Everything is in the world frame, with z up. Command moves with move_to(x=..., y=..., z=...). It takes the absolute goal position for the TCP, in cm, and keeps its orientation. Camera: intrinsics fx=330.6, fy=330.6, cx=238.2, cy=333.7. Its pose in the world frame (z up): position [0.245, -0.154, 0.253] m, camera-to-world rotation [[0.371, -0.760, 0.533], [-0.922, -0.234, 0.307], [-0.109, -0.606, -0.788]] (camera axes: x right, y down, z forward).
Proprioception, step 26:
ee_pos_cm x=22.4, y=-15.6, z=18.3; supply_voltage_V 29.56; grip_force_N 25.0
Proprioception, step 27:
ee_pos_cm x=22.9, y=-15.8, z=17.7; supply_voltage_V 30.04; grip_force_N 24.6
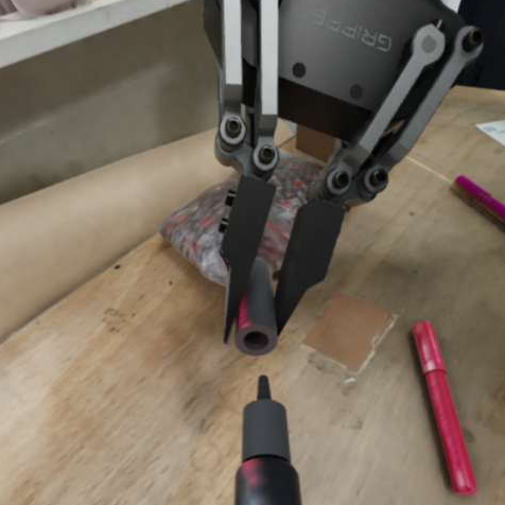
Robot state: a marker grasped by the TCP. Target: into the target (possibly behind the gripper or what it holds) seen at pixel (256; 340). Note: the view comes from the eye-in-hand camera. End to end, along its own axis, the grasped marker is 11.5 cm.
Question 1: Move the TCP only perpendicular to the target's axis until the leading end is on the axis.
move_to(x=22.7, y=-15.6, z=17.1)
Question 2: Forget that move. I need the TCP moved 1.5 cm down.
move_to(x=22.9, y=-15.8, z=16.2)
